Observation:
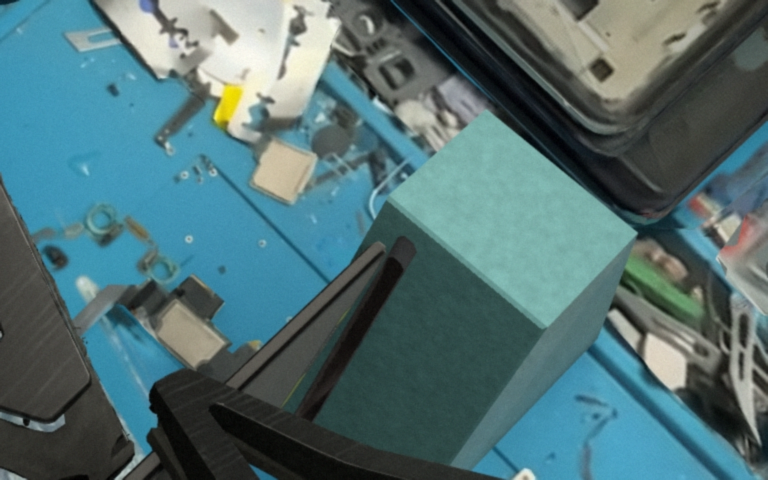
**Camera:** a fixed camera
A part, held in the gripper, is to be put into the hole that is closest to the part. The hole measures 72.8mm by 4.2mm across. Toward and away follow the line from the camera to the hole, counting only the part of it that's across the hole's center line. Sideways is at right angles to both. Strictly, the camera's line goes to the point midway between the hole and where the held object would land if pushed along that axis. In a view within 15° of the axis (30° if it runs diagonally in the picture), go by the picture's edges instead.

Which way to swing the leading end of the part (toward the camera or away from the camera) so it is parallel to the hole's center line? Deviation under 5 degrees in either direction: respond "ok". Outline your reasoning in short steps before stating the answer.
If it were straight, the part would be seen about 52° from end-on
It's seen about 36° from end-on
Its rear end leans 52 - 36 = 16° toward the camera, so its leading end points away from the camera
Final answer: toward
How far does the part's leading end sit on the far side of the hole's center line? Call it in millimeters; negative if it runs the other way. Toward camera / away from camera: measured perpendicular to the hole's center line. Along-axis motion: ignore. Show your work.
Leading end at (317,344), hole at (341,354)
Gap along the axis ≈ 7.9 mm
Pushed straight in, it lands at (338,325)
Its miss has a component of 17.4 px toward the camera
Scale that way ≈ 2.8 px/mm
Offset = 17.4 / 2.8 = 6.2 mm
Final answer: -6.2
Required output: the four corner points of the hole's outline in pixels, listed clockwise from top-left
(390,254), (405,267), (297,444), (284,433)
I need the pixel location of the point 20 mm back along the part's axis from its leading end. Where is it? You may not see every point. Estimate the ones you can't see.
(278,383)
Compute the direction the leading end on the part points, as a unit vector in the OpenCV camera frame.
[0.40, -0.38, 0.83]
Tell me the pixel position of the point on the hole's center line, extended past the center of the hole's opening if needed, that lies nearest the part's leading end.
(321,373)
